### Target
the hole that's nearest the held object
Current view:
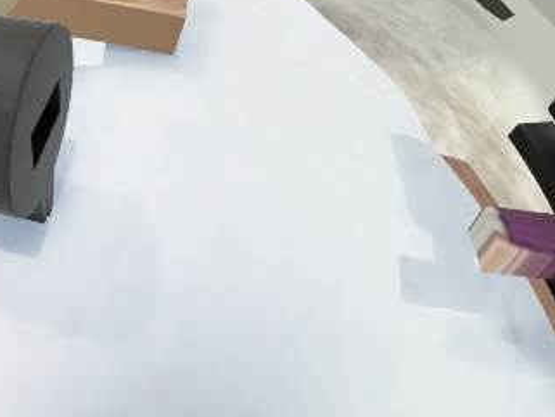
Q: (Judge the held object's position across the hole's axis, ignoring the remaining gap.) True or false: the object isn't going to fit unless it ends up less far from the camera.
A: False

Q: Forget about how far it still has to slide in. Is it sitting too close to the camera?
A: Yes

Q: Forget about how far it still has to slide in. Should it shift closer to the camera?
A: No

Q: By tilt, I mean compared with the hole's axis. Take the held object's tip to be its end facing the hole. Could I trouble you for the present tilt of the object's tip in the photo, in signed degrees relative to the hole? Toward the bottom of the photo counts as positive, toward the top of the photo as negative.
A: +9°

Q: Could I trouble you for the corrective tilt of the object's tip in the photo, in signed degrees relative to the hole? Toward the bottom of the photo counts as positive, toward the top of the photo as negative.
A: -9°

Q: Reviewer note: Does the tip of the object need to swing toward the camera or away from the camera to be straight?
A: The tip needs to swing 8° toward the camera.

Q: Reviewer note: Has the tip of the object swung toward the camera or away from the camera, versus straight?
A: The tip has swung 8° away from the camera.

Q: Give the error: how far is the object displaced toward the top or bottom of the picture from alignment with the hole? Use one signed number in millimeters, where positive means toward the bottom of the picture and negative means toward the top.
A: -1.7 mm

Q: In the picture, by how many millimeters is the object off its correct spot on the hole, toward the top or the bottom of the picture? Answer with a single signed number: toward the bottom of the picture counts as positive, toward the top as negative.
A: -1.7 mm

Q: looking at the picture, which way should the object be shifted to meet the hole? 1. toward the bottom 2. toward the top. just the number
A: 1
